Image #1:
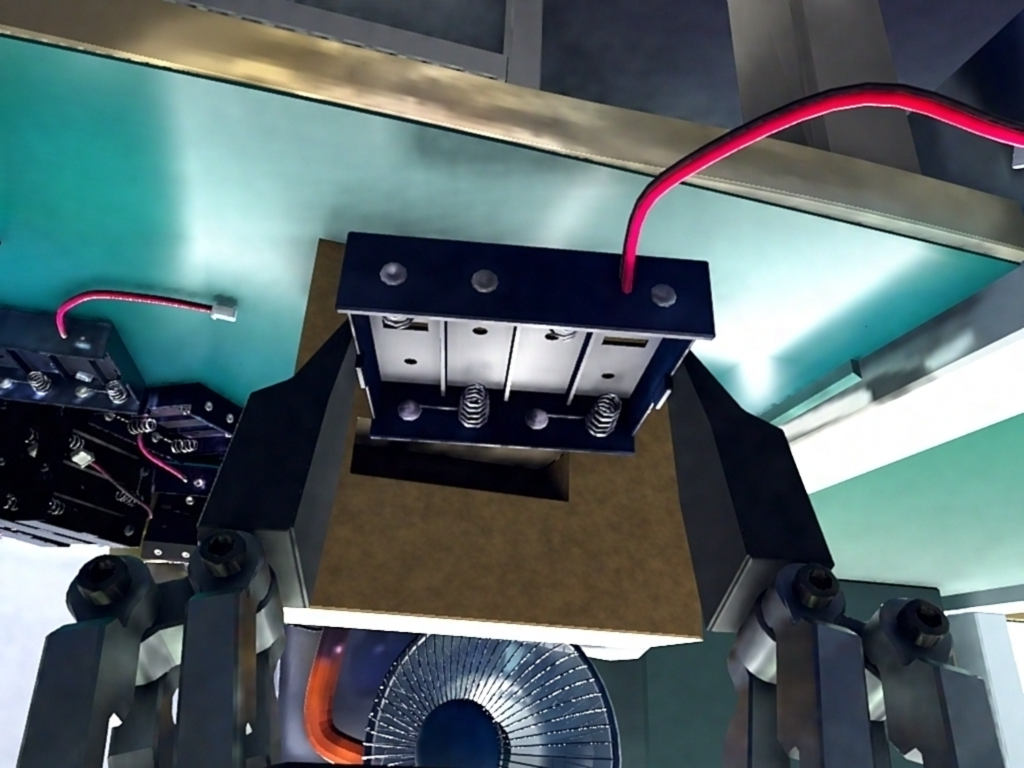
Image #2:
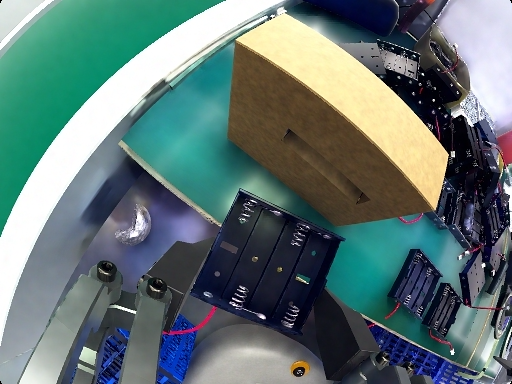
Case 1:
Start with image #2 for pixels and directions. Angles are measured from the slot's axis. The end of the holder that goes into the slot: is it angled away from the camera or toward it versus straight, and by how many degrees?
Toward the camera, 4.3°

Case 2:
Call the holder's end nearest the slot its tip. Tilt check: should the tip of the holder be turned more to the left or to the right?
right
